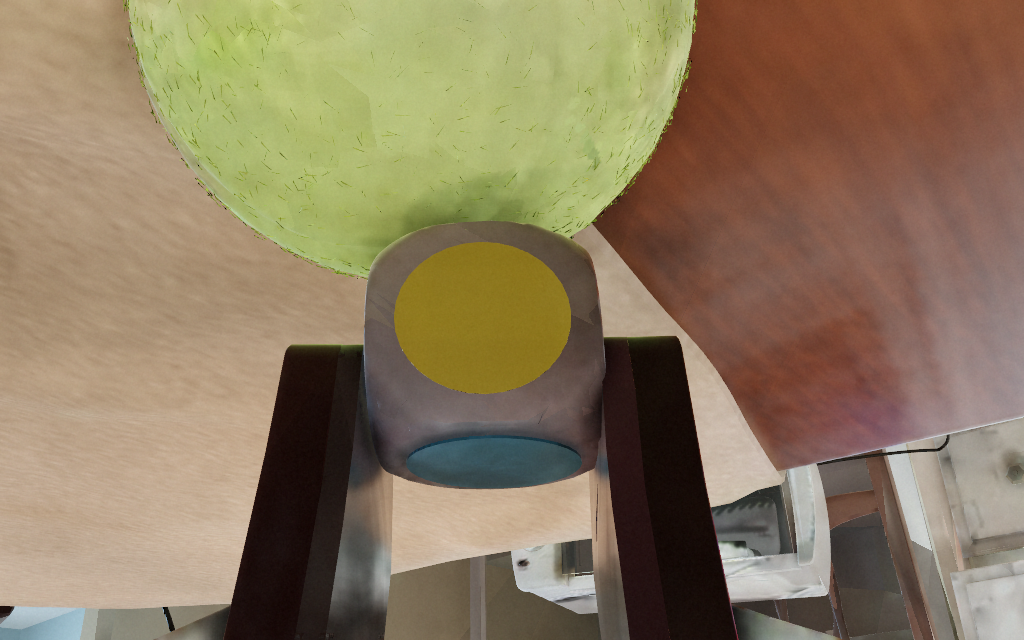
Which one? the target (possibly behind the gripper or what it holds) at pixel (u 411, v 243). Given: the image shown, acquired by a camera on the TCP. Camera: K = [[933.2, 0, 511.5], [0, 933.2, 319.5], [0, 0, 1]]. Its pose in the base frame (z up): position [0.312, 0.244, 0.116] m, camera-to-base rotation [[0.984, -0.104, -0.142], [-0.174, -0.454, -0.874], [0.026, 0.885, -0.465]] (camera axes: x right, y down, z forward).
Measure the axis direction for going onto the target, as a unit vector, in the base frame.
[0.00, 0.00, -1.00]

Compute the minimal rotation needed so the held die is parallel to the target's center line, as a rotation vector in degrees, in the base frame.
[-1, 0, 0]

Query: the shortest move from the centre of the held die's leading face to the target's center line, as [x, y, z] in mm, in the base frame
[-8.2, -2.7, 0.0]

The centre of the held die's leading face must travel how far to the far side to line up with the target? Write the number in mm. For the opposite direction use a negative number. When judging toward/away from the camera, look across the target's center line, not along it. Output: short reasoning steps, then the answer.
Leading end at [484, 270], target at [411, 243]
Gap along the axis ≈ 5.9 mm
Pushed straight on, it lands at [483, 219]
Its miss has a component of 25.0 px to the near side
Scale that way ≈ 5.42 px/mm
Offset = 25.0 / 5.42 = 4.6 mm
=> 4.6

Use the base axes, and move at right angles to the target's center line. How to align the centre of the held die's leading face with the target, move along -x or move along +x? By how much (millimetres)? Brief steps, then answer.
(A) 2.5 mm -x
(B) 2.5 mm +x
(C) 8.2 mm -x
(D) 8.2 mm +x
Move right ≈ -7.3 mm, along [0.97, -0.24, 0.00]
Move to the far side ≈ 4.6 mm, along [-0.24, -0.97, 0.00]
x: -7.3 × 0.97 + 4.6 × -0.24 = -8.2 mm
=> C

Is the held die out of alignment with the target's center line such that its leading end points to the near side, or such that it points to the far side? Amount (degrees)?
1° to the near side

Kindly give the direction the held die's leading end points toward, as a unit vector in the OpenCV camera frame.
[-0.03, -0.89, 0.45]

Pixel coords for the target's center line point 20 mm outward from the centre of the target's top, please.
[406, 424]

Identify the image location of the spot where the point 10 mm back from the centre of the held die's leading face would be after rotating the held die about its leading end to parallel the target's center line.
[485, 364]
